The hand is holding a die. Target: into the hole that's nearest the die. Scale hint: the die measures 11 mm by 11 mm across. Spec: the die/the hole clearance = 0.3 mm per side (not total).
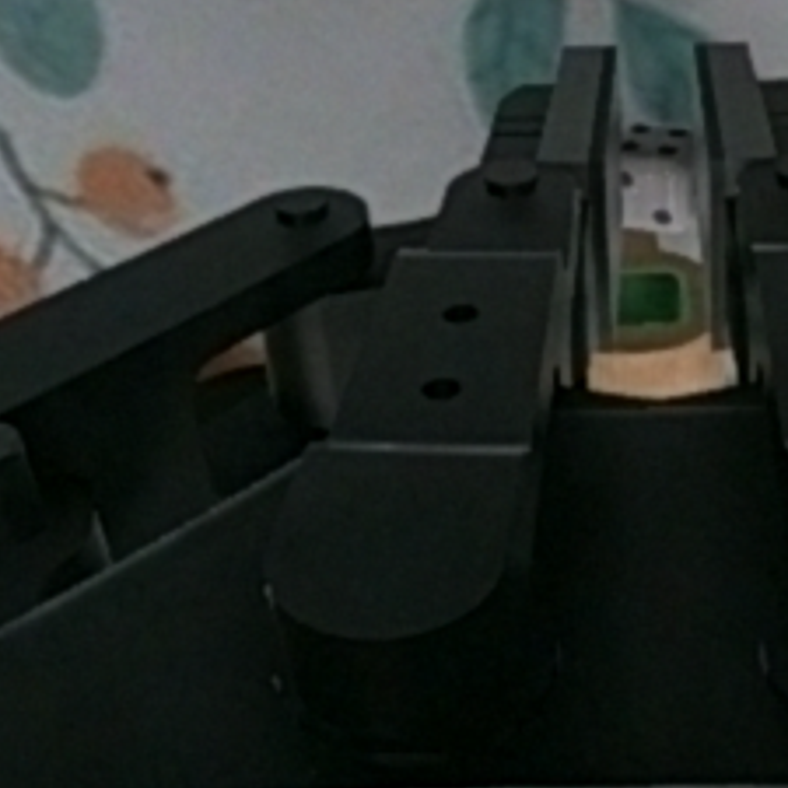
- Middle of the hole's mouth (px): (638, 298)
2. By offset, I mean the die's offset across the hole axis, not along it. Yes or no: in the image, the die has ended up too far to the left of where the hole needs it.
No
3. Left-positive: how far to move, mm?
2.7 mm
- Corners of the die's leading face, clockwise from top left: (629, 188), (706, 197), (685, 240), (604, 229)
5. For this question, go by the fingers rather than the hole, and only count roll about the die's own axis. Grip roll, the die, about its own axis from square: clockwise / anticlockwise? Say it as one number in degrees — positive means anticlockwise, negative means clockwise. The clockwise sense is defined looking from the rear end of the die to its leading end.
-16
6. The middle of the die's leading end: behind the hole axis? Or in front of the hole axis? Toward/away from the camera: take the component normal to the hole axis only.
In front
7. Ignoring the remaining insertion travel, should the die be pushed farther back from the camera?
Yes.
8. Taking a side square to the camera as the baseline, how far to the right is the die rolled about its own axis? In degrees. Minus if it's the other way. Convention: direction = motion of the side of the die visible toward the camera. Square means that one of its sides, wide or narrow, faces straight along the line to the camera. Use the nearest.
-17
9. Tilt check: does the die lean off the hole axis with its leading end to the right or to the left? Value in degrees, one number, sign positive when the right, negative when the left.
0
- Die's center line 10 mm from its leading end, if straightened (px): (654, 147)
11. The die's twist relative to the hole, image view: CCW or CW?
CW
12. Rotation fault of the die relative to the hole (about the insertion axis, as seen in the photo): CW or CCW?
CW
